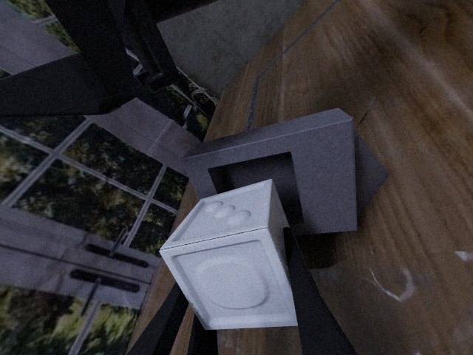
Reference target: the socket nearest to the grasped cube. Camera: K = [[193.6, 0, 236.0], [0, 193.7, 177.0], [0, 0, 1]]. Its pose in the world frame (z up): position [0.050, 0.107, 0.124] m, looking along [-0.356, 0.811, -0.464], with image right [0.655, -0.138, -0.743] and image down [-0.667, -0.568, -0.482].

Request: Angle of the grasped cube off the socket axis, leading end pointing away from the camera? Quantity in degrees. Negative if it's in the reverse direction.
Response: +9

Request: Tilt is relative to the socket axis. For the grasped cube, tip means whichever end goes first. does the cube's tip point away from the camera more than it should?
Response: yes

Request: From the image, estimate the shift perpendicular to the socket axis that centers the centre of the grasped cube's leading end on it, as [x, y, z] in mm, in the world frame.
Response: [17.5, 0.2, 9.0]

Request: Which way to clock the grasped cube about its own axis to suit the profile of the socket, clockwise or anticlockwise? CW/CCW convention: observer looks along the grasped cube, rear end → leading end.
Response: Clockwise

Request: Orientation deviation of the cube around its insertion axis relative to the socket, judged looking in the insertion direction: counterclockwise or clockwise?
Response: counterclockwise

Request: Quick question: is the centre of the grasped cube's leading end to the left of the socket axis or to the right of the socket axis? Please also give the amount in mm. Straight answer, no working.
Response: Left, 3.0 mm

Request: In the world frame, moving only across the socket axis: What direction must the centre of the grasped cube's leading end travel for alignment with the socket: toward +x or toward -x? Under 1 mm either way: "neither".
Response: +x

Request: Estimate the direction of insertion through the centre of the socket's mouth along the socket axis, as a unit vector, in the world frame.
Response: [0.14, 0.95, -0.29]

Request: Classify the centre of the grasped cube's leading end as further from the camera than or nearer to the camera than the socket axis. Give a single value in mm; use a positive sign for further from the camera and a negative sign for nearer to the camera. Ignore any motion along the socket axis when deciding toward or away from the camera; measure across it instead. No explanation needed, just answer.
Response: +19.5

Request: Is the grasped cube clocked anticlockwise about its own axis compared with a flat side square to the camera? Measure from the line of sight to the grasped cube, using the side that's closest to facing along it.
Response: Yes

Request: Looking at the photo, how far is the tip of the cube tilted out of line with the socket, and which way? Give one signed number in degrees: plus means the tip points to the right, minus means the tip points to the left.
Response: 2°

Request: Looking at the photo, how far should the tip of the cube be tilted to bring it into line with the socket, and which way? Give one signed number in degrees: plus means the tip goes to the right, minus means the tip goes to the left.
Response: -2°

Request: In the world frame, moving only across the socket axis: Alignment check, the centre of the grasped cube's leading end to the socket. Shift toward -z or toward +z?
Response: +z

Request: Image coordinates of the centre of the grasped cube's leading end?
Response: x=248, y=222

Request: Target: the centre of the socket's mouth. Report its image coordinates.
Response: x=257, y=196

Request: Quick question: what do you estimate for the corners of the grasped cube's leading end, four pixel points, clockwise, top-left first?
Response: x=200, y=198, x=272, y=177, x=296, y=246, x=228, y=257

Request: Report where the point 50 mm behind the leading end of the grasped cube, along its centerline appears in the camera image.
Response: x=232, y=282

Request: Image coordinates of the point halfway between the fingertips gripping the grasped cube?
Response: x=243, y=240

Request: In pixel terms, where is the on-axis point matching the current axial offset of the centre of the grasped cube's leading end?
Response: x=256, y=201

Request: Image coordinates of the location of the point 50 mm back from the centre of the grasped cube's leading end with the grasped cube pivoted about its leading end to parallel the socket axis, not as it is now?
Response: x=234, y=293

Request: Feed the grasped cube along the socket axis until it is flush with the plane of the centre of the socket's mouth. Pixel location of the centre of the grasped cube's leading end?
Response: x=249, y=217
